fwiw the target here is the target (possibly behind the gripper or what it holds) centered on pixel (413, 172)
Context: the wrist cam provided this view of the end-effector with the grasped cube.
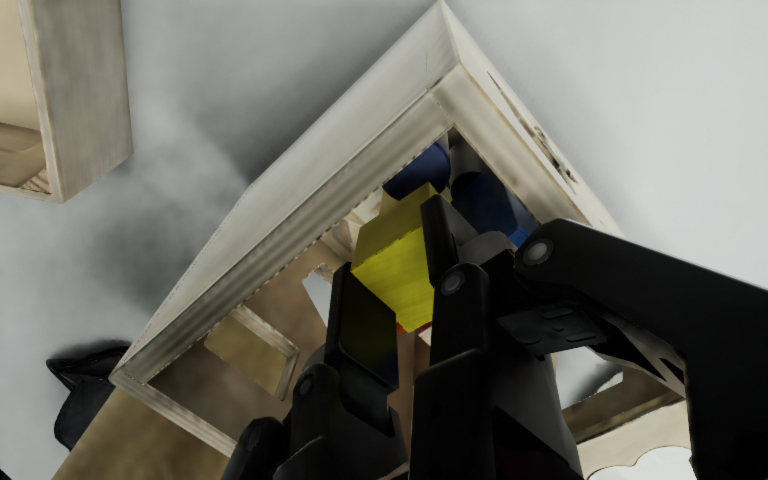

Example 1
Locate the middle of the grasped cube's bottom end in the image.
(418, 235)
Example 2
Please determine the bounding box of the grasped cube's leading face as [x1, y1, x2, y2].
[359, 180, 477, 284]
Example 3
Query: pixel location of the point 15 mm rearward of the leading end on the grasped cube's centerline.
(418, 258)
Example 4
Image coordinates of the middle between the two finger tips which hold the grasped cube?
(404, 250)
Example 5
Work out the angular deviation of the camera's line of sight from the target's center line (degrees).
23
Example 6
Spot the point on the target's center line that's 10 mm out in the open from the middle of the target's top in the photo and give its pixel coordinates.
(412, 182)
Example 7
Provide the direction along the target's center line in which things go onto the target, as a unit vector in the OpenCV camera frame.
[0.08, -0.52, 0.85]
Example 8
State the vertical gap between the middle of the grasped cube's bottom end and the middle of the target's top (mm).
31.3
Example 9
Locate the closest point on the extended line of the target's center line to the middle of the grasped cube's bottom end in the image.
(411, 209)
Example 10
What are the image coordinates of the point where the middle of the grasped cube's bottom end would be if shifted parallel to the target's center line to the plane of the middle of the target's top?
(419, 195)
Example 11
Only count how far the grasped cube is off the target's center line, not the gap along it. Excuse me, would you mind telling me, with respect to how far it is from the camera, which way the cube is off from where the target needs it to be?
Too far from the camera
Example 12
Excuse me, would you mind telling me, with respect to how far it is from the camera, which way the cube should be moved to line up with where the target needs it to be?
Nearer the camera
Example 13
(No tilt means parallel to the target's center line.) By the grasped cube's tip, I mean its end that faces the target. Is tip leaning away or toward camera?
away
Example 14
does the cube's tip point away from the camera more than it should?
yes
